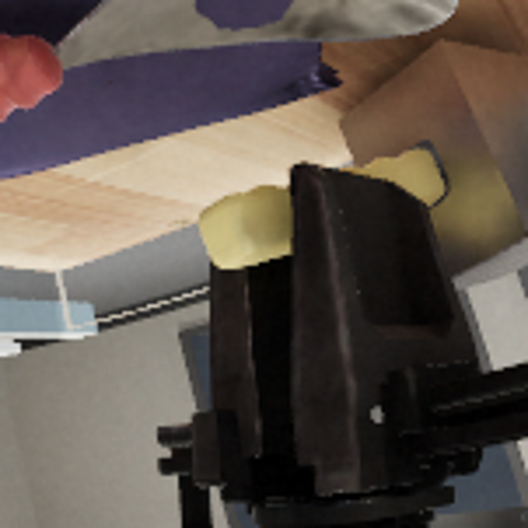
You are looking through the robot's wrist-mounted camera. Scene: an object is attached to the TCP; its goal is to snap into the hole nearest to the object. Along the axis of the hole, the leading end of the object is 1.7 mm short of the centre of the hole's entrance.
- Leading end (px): (419, 181)
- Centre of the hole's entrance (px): (415, 182)
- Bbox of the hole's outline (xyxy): [382, 140, 449, 222]
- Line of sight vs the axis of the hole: 38°
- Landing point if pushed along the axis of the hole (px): (424, 181)
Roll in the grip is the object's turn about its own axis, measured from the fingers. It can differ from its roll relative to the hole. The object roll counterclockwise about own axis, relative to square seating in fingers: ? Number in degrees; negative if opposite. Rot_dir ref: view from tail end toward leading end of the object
4
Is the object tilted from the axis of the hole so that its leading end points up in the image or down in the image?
Up
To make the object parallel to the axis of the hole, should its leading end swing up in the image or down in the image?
Down
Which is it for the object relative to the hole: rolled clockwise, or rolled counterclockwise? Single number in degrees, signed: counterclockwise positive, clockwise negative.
-2
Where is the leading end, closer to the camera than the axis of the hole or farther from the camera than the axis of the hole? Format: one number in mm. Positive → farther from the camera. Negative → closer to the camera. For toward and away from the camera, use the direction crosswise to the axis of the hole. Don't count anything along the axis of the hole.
-2
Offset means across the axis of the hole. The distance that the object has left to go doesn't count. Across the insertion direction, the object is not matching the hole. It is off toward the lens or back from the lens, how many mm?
Toward the lens, 2 mm.
